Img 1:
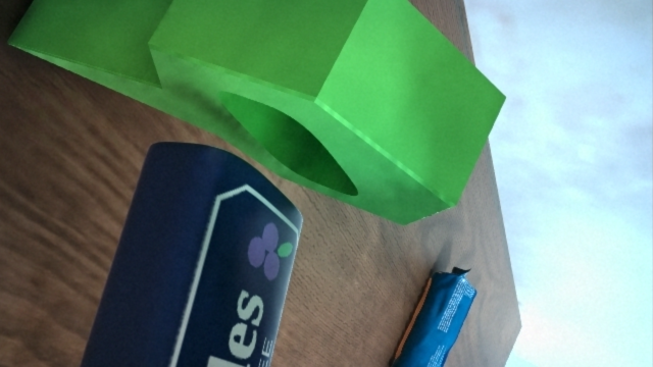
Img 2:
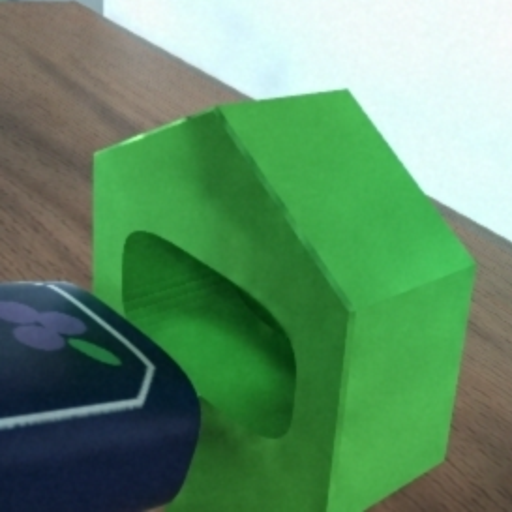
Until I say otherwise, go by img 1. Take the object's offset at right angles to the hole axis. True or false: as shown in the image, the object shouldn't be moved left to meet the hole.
True
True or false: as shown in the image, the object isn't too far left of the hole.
False
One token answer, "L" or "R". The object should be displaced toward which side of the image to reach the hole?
R
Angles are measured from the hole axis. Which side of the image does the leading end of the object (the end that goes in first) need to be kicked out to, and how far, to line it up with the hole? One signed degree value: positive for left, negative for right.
-13°
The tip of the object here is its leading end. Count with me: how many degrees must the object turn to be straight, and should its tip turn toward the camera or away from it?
9 degrees, toward the camera.
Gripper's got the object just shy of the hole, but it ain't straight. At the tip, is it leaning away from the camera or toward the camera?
Away
